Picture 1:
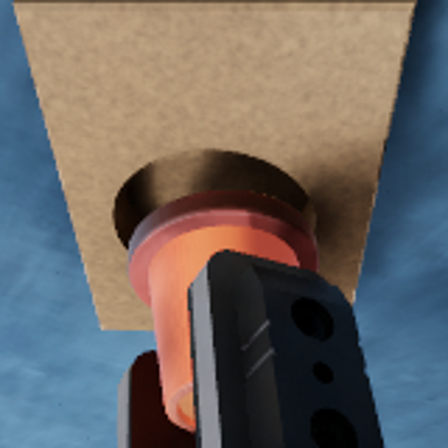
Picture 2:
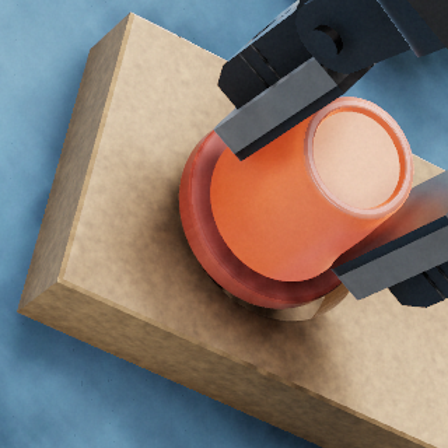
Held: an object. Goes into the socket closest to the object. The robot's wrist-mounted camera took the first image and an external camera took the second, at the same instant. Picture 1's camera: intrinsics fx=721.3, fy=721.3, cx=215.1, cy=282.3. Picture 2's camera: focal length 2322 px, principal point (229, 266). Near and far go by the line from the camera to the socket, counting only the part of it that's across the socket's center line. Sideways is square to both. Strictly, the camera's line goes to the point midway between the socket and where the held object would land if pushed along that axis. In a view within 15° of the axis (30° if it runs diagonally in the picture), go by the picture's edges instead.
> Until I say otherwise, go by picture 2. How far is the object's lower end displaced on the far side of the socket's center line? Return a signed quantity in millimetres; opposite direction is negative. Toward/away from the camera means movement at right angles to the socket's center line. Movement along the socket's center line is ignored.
-3.3
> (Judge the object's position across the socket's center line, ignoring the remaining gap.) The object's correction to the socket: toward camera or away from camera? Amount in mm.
Away from camera, 3.3 mm.
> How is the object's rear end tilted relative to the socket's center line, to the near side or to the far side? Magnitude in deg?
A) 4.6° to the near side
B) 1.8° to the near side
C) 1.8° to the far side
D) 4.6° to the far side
A
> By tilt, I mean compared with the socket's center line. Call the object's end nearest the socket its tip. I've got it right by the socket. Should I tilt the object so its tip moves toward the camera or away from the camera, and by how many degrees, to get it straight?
Tip toward the camera, 4.6°
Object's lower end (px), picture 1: (222, 253)
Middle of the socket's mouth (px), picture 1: (213, 226)
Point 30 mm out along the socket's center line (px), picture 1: (203, 371)
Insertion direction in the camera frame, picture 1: [0.05, -0.79, 0.61]
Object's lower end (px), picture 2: (266, 213)
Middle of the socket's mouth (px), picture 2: (274, 220)
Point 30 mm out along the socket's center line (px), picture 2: (370, 154)
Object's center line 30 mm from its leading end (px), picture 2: (357, 158)
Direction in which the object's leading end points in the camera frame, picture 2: [-0.46, 0.26, 0.85]
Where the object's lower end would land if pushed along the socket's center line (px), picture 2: (256, 220)
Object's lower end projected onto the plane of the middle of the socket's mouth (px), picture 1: (223, 238)
